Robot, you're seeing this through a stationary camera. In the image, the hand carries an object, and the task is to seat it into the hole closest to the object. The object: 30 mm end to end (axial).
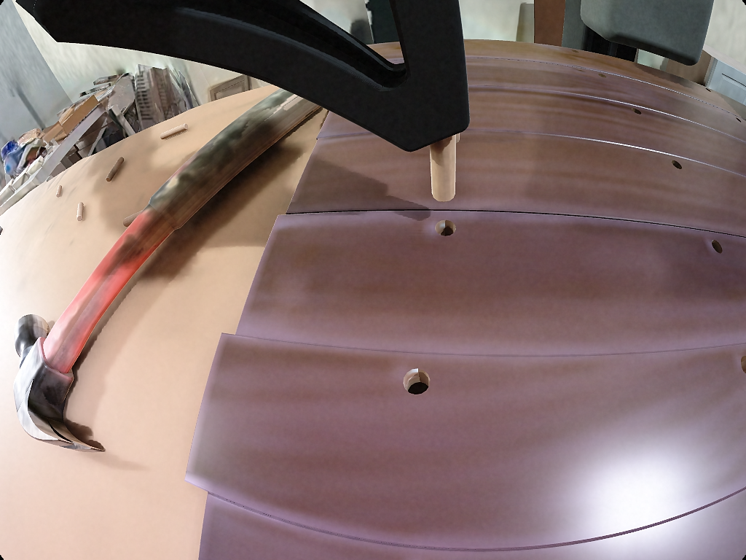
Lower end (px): (443, 195)
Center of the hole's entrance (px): (445, 227)
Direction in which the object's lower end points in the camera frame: [0.16, 0.57, 0.80]
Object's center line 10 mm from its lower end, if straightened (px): (442, 164)
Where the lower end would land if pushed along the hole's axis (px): (443, 218)
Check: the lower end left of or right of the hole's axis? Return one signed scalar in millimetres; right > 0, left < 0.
0
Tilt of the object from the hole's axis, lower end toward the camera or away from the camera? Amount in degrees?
4.0 deg toward
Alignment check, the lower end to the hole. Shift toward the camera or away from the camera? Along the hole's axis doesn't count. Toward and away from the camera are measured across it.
Toward
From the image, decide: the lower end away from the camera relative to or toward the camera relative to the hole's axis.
Away
